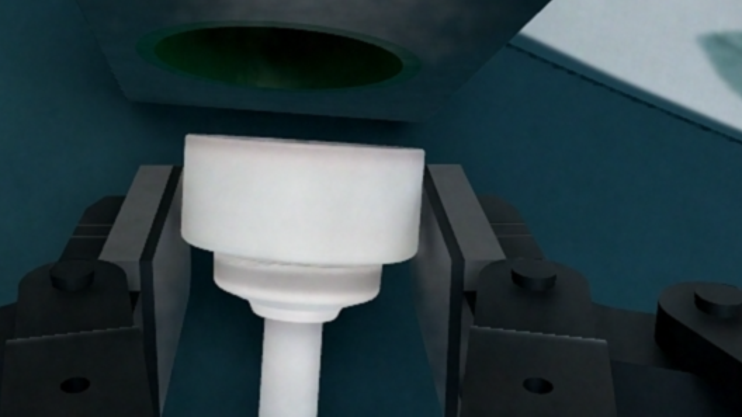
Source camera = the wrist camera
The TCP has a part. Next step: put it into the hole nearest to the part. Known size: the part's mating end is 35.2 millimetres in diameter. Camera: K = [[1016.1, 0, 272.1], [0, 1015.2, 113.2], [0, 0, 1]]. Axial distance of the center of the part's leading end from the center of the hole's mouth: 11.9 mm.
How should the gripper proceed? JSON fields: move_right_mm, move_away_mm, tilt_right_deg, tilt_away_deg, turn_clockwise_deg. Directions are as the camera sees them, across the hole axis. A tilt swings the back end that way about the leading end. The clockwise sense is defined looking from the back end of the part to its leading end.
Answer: {"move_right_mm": -4.7, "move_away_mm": 0.2, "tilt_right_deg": 0, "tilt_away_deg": -11, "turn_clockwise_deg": 0}

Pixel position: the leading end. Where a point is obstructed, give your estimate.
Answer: [304, 140]

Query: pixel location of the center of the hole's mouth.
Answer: [278, 61]

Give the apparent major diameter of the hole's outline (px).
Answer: 248 px

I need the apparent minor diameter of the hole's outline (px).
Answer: 61 px

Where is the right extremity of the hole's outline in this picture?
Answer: [402, 69]

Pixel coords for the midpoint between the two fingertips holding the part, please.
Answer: [300, 238]

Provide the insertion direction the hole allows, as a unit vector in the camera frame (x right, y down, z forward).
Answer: [0.07, -0.98, 0.19]

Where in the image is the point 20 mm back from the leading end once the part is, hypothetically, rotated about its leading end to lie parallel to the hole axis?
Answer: [296, 277]

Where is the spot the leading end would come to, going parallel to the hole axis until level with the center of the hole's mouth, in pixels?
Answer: [309, 63]
